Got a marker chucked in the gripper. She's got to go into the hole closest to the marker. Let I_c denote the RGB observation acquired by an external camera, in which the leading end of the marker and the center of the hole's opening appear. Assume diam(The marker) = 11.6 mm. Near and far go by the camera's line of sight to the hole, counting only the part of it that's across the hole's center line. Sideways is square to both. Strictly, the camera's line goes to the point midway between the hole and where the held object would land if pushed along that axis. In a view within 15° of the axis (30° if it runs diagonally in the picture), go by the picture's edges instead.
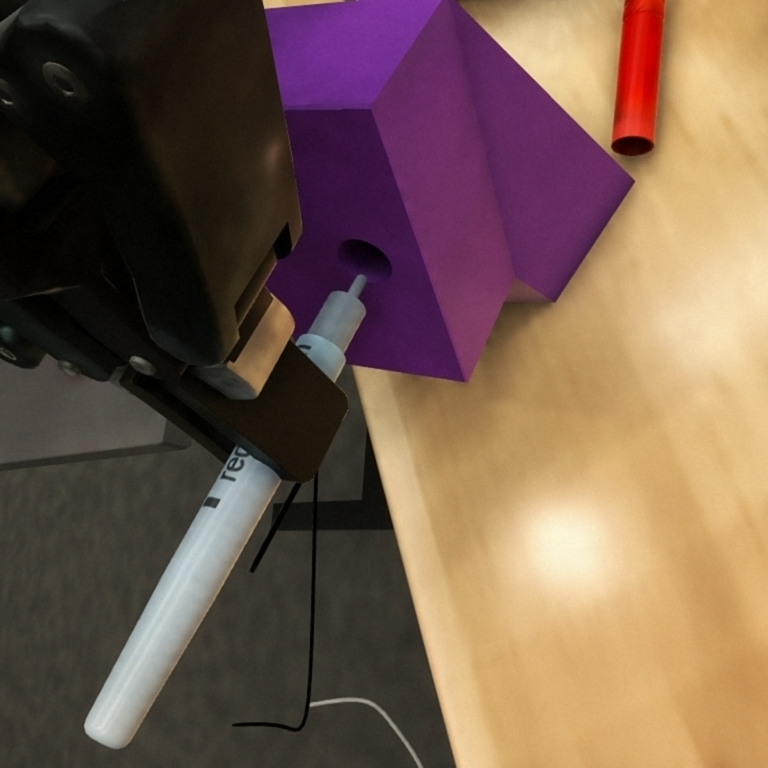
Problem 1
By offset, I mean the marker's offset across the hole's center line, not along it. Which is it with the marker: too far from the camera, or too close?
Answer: Too far from the camera, 2.4 mm.

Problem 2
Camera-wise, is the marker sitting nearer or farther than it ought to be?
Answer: farther

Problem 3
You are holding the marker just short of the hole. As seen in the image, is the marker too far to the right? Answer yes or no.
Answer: Yes

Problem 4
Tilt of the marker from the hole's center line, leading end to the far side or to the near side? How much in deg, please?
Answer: near side, 3°

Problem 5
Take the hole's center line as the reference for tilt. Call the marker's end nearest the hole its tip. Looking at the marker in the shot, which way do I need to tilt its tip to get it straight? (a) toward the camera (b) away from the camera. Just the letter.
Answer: b

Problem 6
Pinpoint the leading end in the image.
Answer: [363, 275]

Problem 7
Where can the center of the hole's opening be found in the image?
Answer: [364, 261]

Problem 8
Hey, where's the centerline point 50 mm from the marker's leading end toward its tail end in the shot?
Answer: [263, 454]

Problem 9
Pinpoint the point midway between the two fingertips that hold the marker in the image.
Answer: [296, 438]

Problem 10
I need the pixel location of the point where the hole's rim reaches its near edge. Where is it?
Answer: [374, 245]

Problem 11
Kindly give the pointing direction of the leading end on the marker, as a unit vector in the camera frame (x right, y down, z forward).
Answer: [0.40, -0.79, 0.46]

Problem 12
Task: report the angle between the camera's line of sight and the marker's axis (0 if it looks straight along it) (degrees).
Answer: 57°

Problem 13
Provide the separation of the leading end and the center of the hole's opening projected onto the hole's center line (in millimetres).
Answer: 1.8 mm

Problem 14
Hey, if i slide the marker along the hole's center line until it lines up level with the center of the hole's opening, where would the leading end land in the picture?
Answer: [366, 270]

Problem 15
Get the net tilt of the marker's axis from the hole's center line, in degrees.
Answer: 3°
